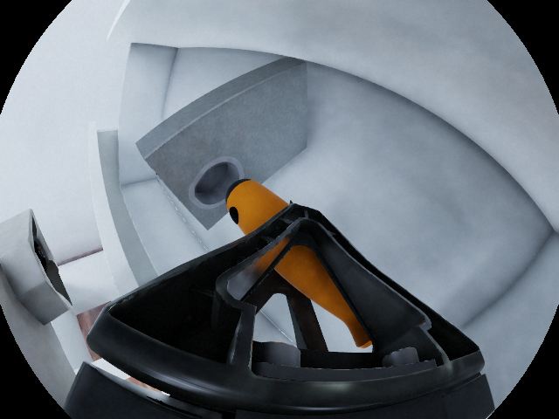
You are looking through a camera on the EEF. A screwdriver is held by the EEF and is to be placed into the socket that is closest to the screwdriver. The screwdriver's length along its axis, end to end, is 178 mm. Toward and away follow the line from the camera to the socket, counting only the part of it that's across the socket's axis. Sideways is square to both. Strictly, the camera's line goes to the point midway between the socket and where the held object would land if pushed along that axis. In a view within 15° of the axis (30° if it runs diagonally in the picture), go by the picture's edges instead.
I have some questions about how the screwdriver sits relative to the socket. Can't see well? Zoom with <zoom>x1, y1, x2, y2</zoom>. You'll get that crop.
<zoom>130, 100, 350, 320</zoom>
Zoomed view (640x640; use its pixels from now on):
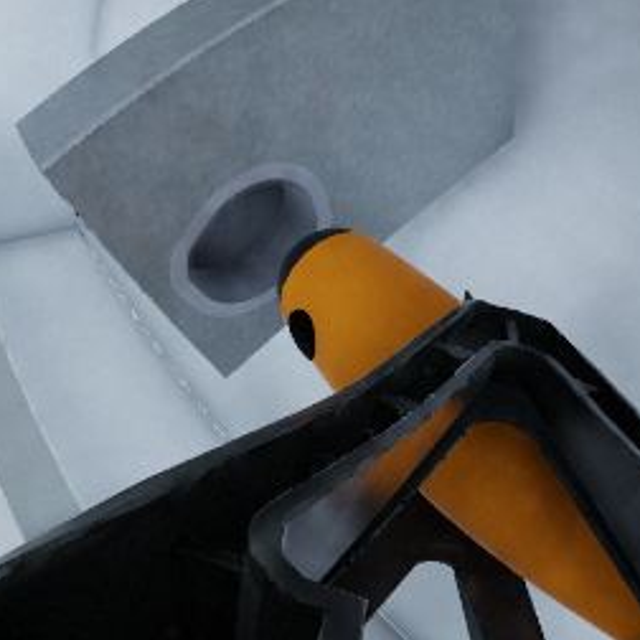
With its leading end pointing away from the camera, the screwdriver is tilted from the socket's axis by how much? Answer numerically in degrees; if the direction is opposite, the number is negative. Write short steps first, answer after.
If it were straight, the screwdriver would be seen about 55° from end-on
It's seen about 47° from end-on
Its tail end leans 55 - 47 = 8° closer to the camera, so its leading end points farther from the camera
Answer: 8
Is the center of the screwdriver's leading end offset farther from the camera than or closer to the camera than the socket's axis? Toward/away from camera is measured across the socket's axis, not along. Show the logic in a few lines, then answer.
Leading end at (315, 267), socket at (256, 244)
Gap along the axis ≈ 11.9 mm
Pushed straight in, it lands at (280, 234)
Its miss has a component of 11.5 px farther from the camera
Scale that way ≈ 3.22 px/mm
Offset = 11.5 / 3.22 = 3.6 mm
Answer: Farther
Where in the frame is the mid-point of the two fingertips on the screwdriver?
(473, 405)
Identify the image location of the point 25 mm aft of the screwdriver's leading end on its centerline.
(394, 346)
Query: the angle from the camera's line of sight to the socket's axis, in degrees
49
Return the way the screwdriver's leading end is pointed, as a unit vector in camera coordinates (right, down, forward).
[-0.64, -0.57, 0.51]
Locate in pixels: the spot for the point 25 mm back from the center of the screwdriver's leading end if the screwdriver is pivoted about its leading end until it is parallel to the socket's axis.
(405, 348)
